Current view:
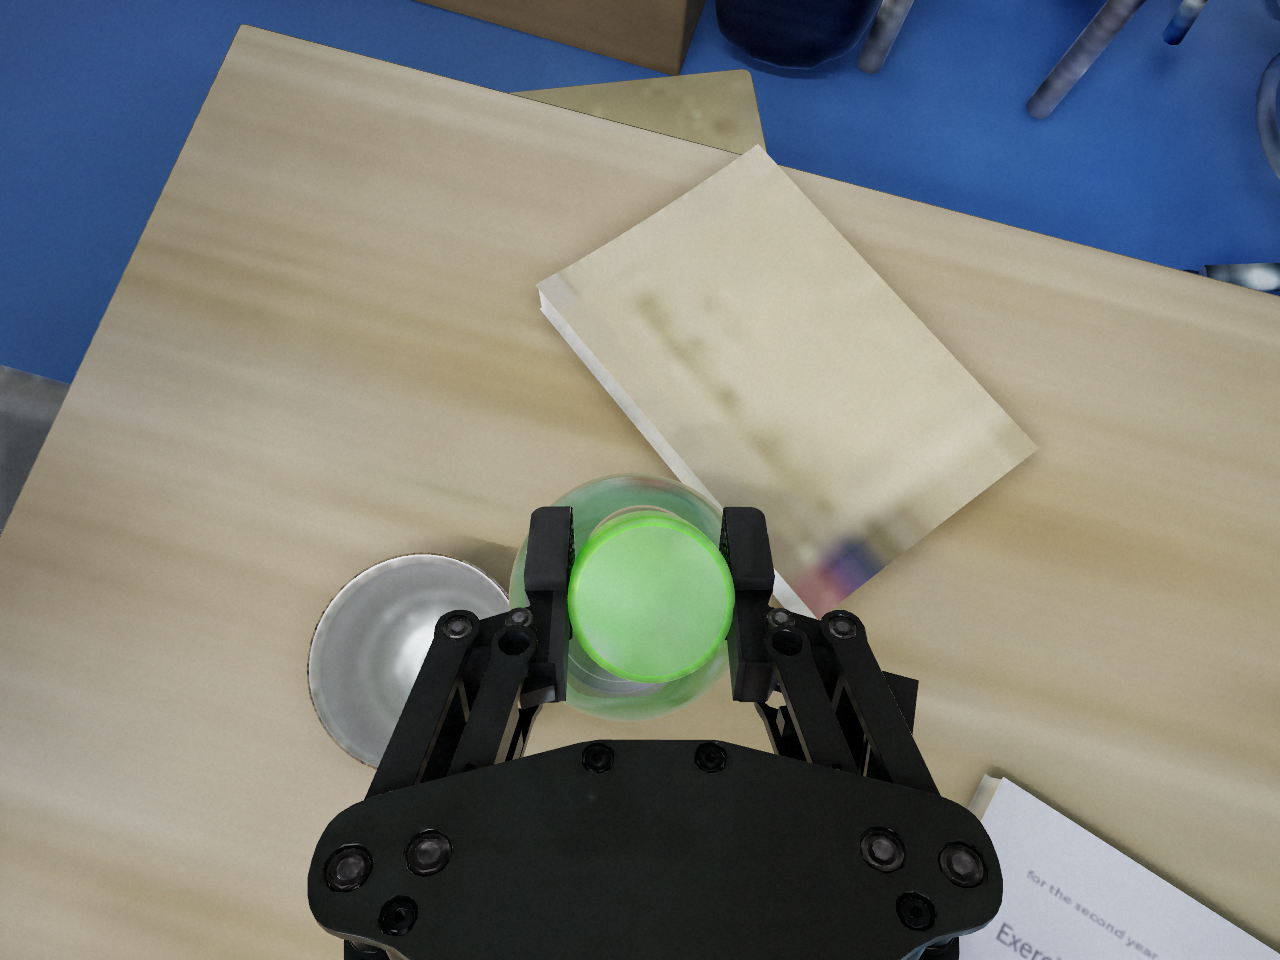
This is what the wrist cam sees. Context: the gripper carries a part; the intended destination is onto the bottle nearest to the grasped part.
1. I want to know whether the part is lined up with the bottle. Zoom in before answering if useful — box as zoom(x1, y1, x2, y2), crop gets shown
zoom(500, 530, 780, 810)
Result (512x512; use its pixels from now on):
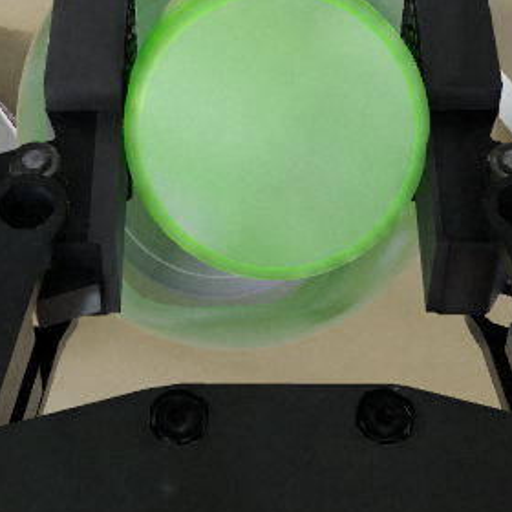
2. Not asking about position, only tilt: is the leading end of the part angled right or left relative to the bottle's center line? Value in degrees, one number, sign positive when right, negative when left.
1
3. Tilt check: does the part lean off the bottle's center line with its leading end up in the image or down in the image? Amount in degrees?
Up, 14°
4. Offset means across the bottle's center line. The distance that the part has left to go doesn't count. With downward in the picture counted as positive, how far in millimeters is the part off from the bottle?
+5.4 mm
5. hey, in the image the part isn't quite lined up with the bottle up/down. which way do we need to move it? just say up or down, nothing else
up
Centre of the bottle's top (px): (262, 63)
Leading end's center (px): (269, 105)
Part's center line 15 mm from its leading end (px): (272, 124)
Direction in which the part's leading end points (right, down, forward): [-0.01, 0.01, 1.00]
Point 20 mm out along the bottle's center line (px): (269, 32)
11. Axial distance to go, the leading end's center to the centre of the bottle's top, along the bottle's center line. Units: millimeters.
Unclear from nearly end-on: probably 0 to 17 mm. A side view would settle it.
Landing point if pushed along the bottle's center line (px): (267, 112)
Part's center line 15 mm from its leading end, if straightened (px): (275, 86)
